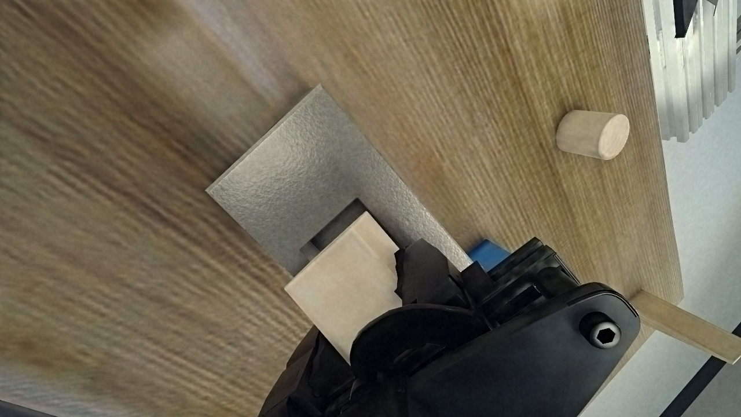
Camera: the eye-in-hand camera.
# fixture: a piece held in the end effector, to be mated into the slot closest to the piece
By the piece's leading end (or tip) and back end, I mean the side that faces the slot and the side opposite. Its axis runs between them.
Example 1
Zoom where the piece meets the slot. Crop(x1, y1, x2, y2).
crop(150, 87, 480, 417)
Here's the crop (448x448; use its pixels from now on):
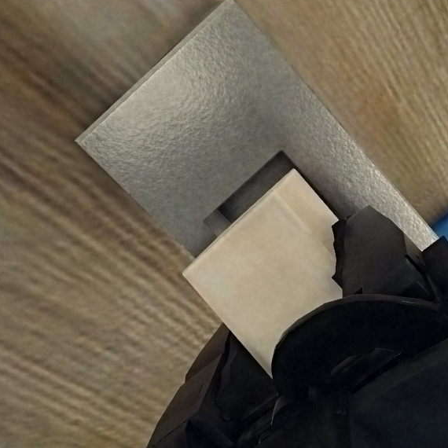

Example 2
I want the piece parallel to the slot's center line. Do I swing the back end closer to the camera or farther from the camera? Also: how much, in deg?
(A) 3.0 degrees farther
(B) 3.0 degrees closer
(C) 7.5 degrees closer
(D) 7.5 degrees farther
D

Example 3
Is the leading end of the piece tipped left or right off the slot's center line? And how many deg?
10.1 degrees right

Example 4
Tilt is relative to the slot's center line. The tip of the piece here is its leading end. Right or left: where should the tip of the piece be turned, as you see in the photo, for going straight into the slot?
left

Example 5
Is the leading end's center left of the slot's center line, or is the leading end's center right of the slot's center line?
Right

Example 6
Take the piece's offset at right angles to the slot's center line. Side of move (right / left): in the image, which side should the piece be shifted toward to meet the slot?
Left

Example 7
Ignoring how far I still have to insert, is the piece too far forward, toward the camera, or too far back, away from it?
It's too far back.

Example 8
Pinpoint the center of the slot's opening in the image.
[313, 261]

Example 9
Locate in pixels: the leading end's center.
[326, 284]

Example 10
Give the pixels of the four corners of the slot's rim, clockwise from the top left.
[200, 219], [281, 149], [418, 301], [341, 362]

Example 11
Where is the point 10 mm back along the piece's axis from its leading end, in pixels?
[323, 299]

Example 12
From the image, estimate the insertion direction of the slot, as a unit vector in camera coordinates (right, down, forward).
[-0.05, -0.23, 0.97]

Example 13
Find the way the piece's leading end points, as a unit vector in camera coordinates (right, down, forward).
[0.15, -0.13, 0.98]

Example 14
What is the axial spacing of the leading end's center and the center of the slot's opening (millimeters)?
7

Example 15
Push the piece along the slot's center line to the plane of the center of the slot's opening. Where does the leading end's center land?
[324, 272]
